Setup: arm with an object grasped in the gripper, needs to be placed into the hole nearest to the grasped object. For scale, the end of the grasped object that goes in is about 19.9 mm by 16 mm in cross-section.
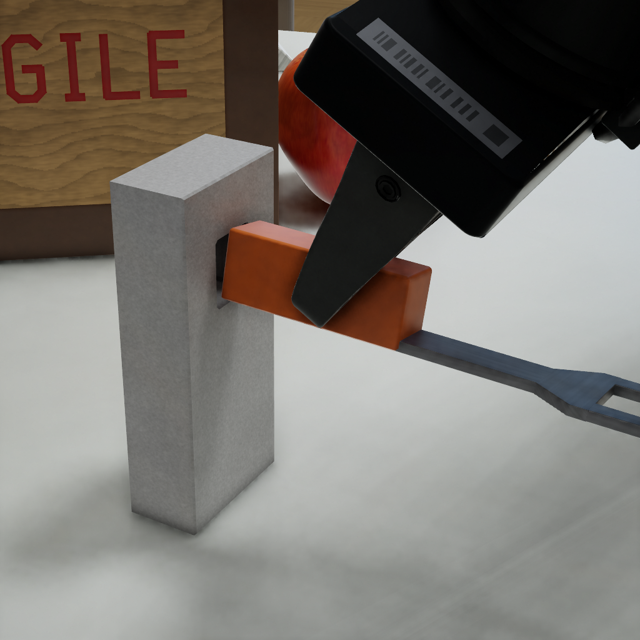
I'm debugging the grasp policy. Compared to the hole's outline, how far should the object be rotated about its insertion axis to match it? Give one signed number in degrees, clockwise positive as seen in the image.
-12°

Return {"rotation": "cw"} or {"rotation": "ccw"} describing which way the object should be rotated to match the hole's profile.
{"rotation": "ccw"}

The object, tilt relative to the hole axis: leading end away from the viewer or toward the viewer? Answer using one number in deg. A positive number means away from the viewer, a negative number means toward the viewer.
-1

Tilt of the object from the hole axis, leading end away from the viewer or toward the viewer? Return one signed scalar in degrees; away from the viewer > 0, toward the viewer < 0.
-1

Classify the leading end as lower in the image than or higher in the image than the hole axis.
Higher

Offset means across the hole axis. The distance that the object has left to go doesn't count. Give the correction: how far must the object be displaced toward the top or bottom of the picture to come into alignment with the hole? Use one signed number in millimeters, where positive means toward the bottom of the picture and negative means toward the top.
+2.2 mm

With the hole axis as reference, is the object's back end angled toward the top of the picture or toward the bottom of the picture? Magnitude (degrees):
Down, 1°

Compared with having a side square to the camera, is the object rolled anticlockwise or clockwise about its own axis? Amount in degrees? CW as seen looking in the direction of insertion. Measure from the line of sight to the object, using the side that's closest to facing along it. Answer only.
Anticlockwise, 18°

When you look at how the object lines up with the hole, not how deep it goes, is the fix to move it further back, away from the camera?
Yes

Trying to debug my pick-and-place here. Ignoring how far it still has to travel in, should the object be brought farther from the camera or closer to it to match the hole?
Farther

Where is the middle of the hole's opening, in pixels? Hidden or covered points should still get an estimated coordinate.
[233, 265]

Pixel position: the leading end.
[238, 258]

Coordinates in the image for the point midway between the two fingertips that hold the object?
[326, 296]

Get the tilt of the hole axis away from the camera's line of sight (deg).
60°

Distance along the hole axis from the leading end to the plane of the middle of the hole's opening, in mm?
2.3 mm

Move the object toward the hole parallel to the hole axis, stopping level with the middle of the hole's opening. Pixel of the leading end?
[231, 256]
